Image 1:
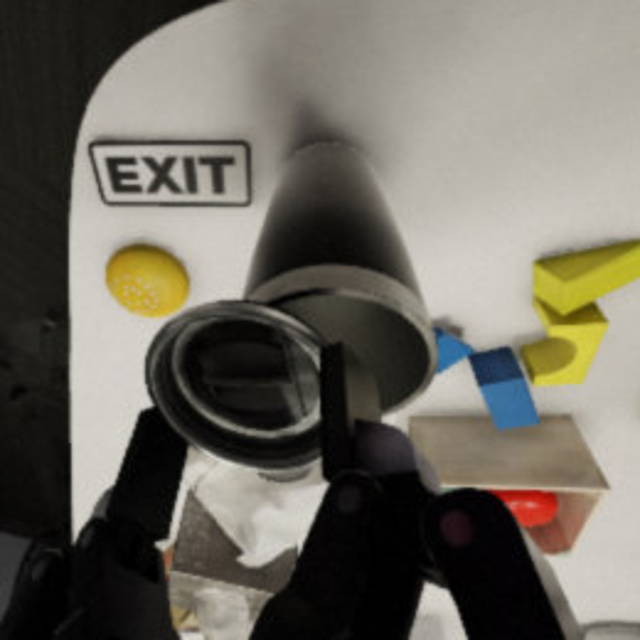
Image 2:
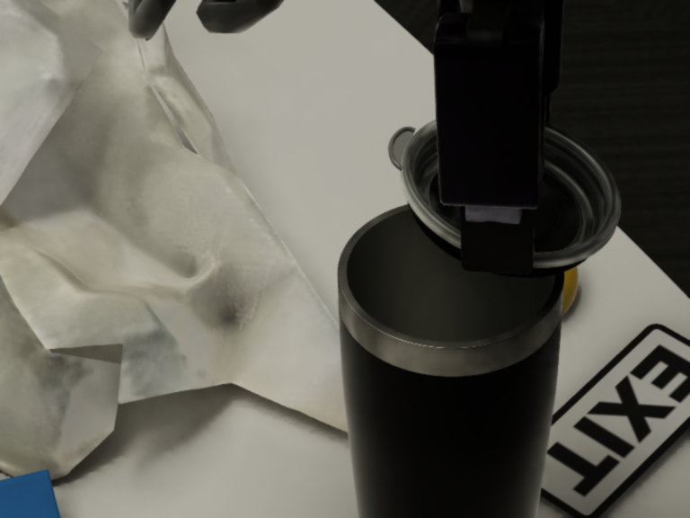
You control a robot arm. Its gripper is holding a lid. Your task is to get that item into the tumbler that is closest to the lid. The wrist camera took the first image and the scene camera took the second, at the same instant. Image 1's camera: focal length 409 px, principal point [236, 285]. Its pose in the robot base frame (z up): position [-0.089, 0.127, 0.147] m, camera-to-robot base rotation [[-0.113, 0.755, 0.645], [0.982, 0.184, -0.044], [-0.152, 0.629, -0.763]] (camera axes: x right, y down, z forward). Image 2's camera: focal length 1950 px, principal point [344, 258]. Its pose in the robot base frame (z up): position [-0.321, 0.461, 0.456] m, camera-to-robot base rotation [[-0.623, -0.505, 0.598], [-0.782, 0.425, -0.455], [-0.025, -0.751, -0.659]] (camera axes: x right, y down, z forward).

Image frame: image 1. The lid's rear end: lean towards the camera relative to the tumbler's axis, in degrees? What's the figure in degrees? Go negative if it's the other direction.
10
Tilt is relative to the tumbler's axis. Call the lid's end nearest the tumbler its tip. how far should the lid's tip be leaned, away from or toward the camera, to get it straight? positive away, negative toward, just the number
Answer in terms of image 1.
-10°
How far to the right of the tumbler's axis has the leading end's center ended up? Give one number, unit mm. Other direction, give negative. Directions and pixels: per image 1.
-27.2
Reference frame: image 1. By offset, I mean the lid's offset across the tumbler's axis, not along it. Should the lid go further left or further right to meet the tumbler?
right
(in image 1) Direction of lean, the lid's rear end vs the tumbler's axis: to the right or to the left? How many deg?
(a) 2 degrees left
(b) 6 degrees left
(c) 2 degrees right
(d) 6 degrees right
b
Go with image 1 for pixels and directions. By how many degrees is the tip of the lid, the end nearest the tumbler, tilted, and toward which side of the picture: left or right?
6° to the right
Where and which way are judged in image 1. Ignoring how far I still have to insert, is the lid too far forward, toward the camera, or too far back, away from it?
It's too far back.
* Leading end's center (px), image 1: [251, 376]
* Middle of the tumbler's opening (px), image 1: [329, 365]
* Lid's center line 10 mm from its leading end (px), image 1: [243, 396]
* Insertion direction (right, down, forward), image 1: [0.15, -0.63, 0.76]
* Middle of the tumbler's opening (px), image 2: [450, 270]
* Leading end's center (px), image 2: [503, 209]
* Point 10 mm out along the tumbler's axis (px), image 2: [451, 246]
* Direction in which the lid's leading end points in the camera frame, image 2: [-0.18, 0.72, 0.67]
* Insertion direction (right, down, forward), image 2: [0.02, 0.75, 0.66]
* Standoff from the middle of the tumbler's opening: 7.2 mm
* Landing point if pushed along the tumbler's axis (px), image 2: [502, 226]
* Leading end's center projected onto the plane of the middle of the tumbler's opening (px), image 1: [253, 360]
